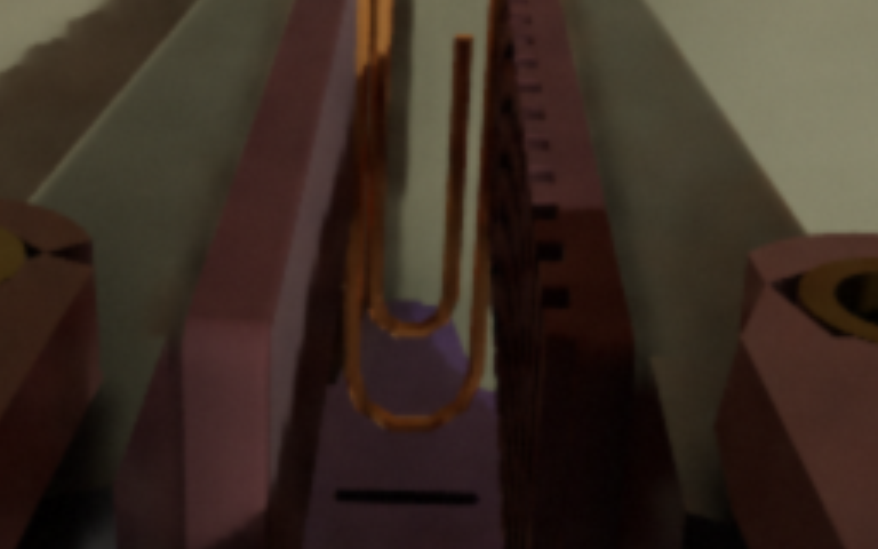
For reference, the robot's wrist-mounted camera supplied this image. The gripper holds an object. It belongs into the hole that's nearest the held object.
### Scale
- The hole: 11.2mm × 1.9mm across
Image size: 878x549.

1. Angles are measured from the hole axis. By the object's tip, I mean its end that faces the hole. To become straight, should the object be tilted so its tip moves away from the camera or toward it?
It should be tilted so its tip moves toward the camera.
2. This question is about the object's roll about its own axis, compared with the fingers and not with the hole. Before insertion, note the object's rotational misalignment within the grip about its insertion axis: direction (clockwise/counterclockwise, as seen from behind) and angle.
Counterclockwise, 6°
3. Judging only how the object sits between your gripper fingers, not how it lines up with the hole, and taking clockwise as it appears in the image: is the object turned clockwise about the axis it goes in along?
No
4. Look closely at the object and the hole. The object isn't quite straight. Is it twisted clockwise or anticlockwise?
anticlockwise
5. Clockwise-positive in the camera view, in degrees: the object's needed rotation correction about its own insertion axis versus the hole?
4°
